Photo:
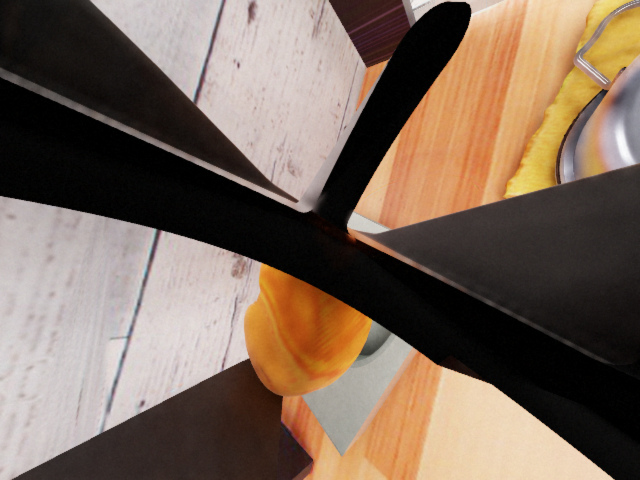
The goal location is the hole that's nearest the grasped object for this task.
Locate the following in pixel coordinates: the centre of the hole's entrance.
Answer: (355, 302)

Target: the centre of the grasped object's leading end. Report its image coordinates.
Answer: (316, 305)

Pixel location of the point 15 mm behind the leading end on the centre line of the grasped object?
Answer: (290, 309)

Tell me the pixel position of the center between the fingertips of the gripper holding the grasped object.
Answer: (300, 298)

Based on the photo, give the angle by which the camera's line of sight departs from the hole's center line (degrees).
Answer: 29.0

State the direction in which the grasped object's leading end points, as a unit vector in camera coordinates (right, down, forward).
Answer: [0.61, 0.16, 0.77]

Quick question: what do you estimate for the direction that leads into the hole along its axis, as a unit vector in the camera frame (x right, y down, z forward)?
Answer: [0.62, 0.18, 0.77]

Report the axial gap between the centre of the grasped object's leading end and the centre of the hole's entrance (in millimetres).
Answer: 49.5

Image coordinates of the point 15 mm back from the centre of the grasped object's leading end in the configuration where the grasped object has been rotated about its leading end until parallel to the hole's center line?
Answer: (290, 308)

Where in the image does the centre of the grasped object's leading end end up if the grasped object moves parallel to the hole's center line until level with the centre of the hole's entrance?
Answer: (369, 301)

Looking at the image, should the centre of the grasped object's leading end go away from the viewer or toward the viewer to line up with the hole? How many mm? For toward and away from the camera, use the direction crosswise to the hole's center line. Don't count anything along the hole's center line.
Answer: 9.4 mm away
